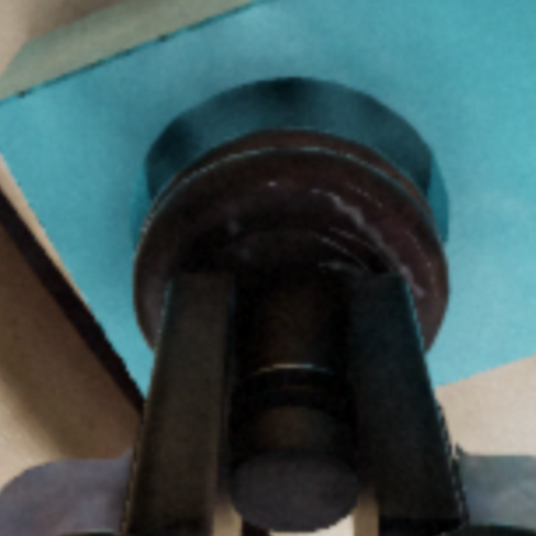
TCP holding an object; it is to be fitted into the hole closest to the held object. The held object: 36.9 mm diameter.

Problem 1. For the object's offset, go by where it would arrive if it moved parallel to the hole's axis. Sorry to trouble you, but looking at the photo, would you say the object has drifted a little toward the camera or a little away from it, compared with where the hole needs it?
away
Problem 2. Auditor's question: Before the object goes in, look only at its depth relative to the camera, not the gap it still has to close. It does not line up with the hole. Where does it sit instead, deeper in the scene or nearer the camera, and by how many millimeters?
Deeper in the scene, 2 mm
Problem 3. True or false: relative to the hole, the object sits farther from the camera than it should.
True
